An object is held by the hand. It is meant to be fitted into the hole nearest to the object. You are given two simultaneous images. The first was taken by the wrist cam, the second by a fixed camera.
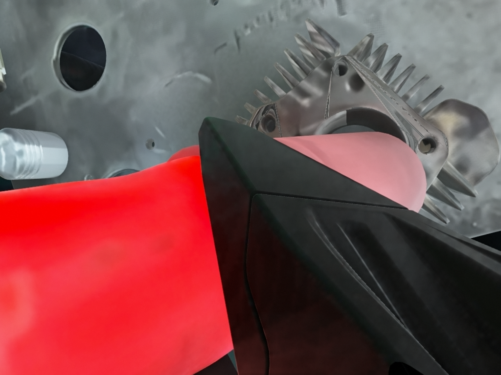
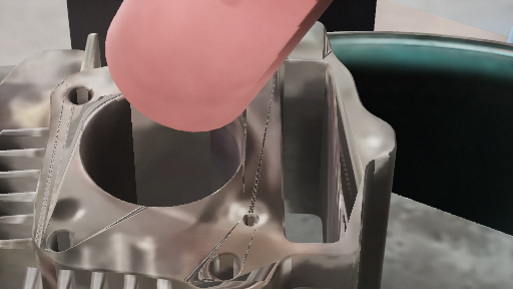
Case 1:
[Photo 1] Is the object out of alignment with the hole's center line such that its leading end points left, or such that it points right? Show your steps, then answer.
Leading end at [369, 183]
50 mm back along its center line: [310, 206]
If it were straight, that would be at [380, 192]
The difference has a component of 69.1 px left
At about 3.26 px/mm, that's 69.1 / 3.26 = 21.2 mm
Its rear end leans asin(21.2 / 50) = 25° that way, so its leading end points right
So: right
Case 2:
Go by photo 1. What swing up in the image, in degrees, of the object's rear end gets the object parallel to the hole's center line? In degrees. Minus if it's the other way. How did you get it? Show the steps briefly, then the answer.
Leading end at [369, 183]
50 mm back along its center line: [310, 206]
If it were straight, that would be at [380, 192]
The difference has a component of 17.1 px down in the image
At about 3.11 px/mm, that's 17.1 / 3.11 = 5.5 mm
Its rear end leans asin(5.5 / 50) = 6° that way, so its leading end points up in the image
So: 6
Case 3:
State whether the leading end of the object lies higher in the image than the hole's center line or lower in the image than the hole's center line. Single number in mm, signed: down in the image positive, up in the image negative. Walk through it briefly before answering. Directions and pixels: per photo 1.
Leading end at [369, 183], hole at [355, 155]
Gap along the axis ≈ 21.0 mm
Pushed straight in, it lands at [367, 181]
Its miss has a component of 26.0 px down in the image
Scale that way ≈ 1.95 px/mm
Offset = 26.0 / 1.95 = 13.3 mm
So: 13.3
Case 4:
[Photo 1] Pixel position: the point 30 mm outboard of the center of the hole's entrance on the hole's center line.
[356, 153]
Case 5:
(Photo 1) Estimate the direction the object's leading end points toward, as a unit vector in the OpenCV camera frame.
[0.67, -0.16, 0.73]
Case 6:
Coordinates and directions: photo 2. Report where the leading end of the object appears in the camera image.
[181, 61]
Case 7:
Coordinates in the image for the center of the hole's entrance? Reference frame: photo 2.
[162, 145]
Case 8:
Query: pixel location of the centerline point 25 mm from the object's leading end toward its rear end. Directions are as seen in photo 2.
[212, 16]
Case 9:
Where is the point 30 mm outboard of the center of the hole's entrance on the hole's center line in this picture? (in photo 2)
[159, 70]
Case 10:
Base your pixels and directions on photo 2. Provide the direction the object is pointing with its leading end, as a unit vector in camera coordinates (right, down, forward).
[-0.38, 0.46, 0.80]
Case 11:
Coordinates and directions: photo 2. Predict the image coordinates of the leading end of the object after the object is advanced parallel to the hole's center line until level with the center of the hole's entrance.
[183, 112]
